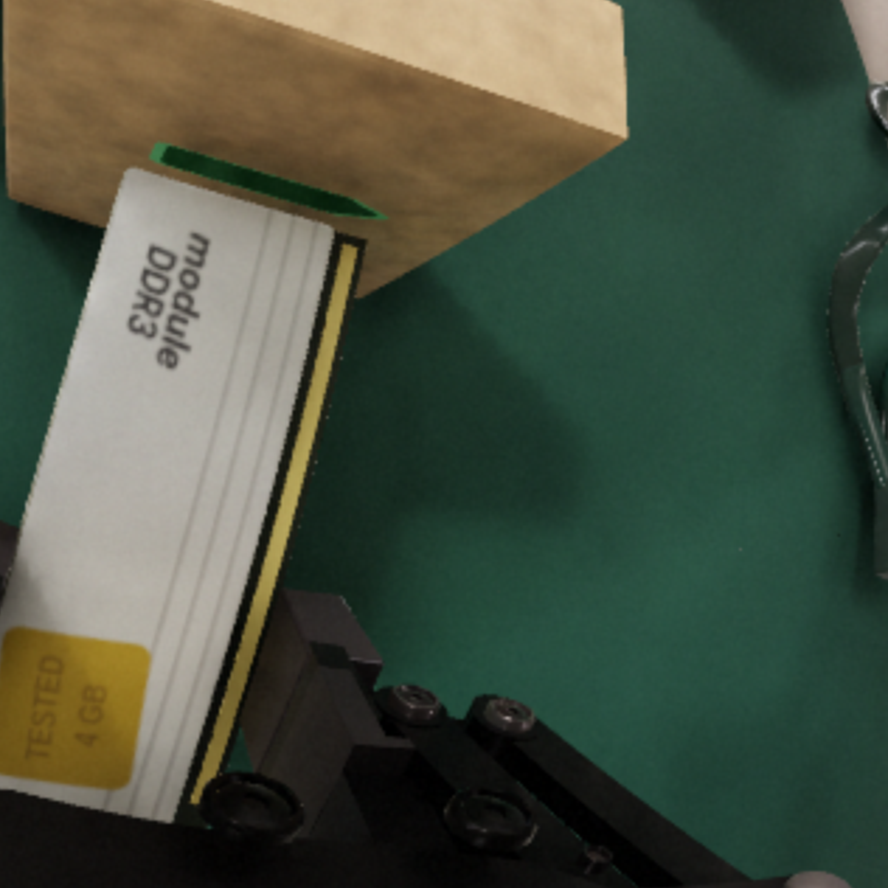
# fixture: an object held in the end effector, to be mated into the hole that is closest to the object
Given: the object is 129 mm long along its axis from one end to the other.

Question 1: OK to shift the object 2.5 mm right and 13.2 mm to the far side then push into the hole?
Not yet. Tilt the object's back end 7 degrees to the near side, pivoting on its leading end. Then make that move, and push it straight in.
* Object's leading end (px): (248, 206)
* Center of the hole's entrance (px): (272, 186)
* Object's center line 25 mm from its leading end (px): (195, 409)
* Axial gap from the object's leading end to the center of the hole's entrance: 8.6 mm
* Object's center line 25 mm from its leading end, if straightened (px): (201, 409)
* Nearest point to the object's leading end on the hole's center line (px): (260, 244)
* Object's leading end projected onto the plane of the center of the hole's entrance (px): (262, 143)
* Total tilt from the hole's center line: 7 degrees
